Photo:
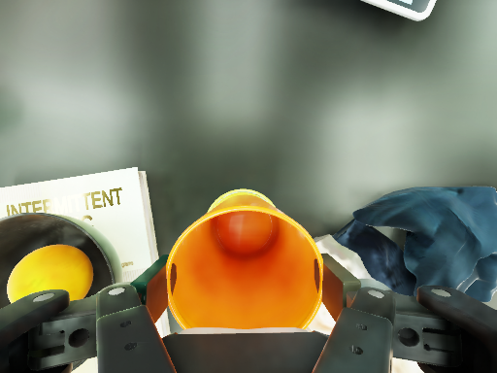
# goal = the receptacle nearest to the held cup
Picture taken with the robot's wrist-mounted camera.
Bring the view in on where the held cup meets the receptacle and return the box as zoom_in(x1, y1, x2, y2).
zoom_in(180, 160, 340, 320)
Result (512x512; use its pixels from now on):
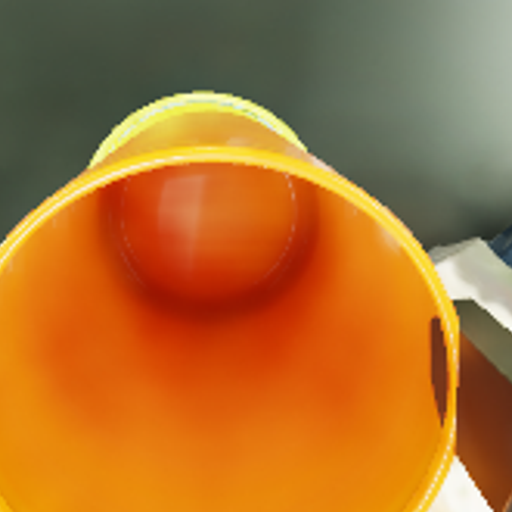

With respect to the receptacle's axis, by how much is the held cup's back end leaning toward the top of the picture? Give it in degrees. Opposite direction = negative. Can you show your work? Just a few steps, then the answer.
Leading end at (207, 214)
50 mm back along its center line: (209, 300)
If it were straight, that would be at (212, 255)
The difference has a component of 46.1 px toward the bottom of the picture
At about 5.2 px/mm, that's 46.1 / 5.2 = 8.9 mm
Its back end leans asin(8.9 / 50) = 10° that way, so its leading end points toward the top of the picture
Answer: -10

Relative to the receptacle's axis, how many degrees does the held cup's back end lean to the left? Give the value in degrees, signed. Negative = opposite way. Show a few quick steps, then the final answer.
Leading end at (207, 214)
50 mm back along its center line: (209, 300)
If it were straight, that would be at (212, 255)
The difference has a component of 3.5 px to the left
At about 5.15 px/mm, that's 3.5 / 5.15 = 0.7 mm
Its back end leans asin(0.7 / 50) = 1° that way, so its leading end points to the right
Answer: 1

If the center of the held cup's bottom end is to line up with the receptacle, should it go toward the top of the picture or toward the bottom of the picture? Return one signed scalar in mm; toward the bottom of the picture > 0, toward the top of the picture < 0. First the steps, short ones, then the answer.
Leading end at (207, 214), receptacle at (202, 217)
Gap along the axis ≈ 39.2 mm
Pushed straight in, it lands at (205, 194)
Its miss has a component of 23.4 px toward the top of the picture
Scale that way ≈ 3.22 px/mm
Offset = 23.4 / 3.22 = 7.3 mm
Answer: 7.3
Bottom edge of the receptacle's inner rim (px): (202, 336)
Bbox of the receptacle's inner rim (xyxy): [86, 100, 318, 334]
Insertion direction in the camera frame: [-0.04, 0.01, 1.00]
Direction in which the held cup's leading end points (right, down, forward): [-0.02, -0.16, 0.99]
